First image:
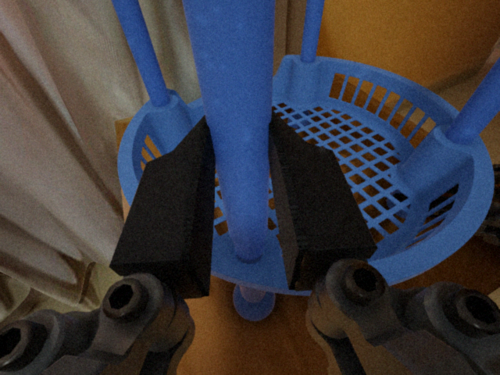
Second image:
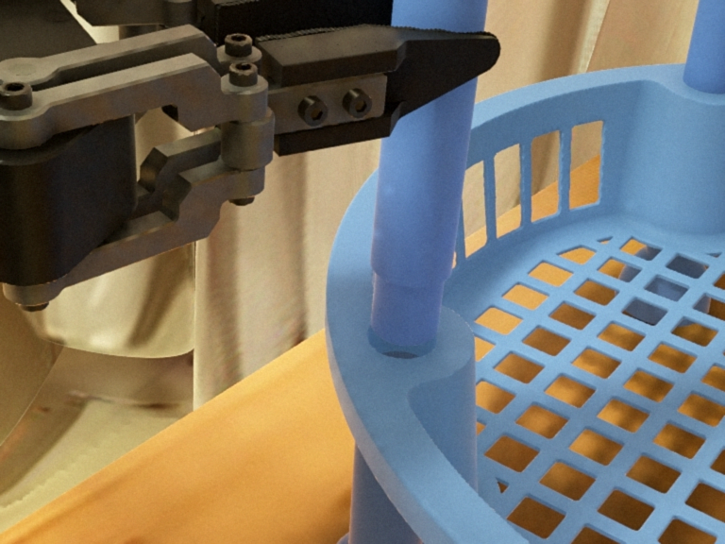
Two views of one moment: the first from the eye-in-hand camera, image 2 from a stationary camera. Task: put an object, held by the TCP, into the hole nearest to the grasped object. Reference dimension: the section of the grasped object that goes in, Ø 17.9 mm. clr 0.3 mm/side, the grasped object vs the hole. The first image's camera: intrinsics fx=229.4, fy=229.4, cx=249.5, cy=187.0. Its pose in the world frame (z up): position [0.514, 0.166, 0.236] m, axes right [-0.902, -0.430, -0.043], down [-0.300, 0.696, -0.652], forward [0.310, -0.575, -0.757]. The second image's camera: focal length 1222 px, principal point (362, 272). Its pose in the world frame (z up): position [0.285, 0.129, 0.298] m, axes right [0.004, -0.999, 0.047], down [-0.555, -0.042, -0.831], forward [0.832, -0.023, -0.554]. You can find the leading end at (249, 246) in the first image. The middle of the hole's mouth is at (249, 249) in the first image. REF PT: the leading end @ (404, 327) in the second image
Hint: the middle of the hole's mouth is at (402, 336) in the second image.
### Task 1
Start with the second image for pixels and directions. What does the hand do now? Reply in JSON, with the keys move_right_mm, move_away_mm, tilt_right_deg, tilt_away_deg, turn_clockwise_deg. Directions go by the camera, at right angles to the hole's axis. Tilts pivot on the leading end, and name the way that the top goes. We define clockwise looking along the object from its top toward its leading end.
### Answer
{"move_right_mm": -0.3, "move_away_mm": 0.2, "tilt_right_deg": -1, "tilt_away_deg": 0, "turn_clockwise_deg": 0}
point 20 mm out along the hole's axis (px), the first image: (247, 233)
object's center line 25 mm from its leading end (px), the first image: (247, 224)
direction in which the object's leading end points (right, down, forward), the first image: [0.04, 0.67, 0.74]
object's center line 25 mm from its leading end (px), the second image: (413, 248)
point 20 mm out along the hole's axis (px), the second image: (407, 274)
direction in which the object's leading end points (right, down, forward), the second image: [-0.07, 0.83, 0.55]
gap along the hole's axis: 3.1 mm
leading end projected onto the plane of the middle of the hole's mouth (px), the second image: (403, 337)
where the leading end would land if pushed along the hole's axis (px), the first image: (249, 249)
